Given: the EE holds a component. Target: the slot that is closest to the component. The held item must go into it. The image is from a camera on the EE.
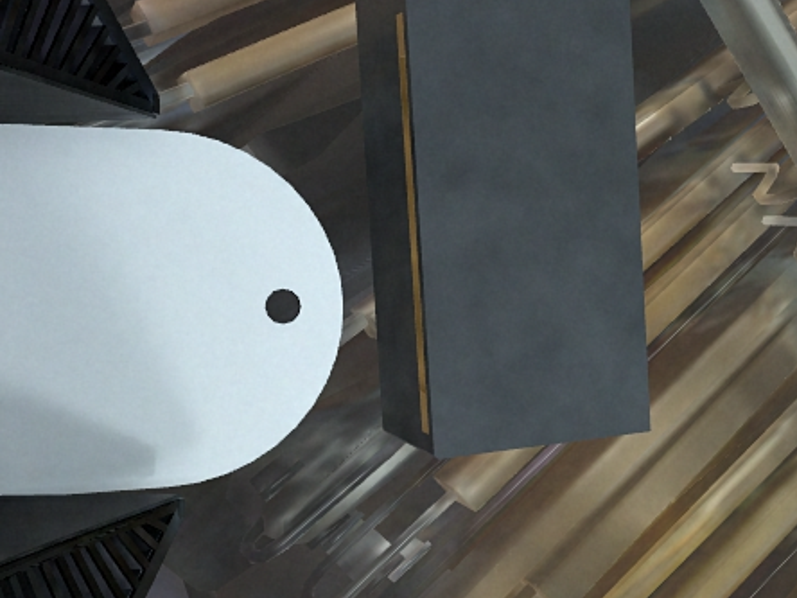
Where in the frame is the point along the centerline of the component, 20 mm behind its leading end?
(201, 307)
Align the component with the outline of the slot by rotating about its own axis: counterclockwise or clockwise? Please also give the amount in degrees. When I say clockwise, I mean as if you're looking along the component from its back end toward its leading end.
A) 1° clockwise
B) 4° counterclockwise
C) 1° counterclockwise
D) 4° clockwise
D
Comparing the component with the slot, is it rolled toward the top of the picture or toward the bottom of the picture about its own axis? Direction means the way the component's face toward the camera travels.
Up
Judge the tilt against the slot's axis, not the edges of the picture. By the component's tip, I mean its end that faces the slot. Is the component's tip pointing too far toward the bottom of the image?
Yes
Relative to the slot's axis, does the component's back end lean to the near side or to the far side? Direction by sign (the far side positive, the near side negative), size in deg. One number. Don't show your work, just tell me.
-1
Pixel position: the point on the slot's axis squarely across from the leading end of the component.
(332, 230)
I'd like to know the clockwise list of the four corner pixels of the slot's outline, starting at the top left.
(399, 57), (404, 55), (425, 393), (420, 391)
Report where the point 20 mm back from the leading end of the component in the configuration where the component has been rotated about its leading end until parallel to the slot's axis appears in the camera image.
(201, 316)
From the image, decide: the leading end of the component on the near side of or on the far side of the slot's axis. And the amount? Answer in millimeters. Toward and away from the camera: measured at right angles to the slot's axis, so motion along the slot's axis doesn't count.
3 mm to the near side
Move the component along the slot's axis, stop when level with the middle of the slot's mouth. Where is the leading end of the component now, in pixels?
(422, 299)
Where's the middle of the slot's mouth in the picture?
(412, 226)
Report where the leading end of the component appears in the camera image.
(342, 305)
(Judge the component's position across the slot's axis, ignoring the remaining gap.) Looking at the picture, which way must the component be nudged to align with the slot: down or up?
Up
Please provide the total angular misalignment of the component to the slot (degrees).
4
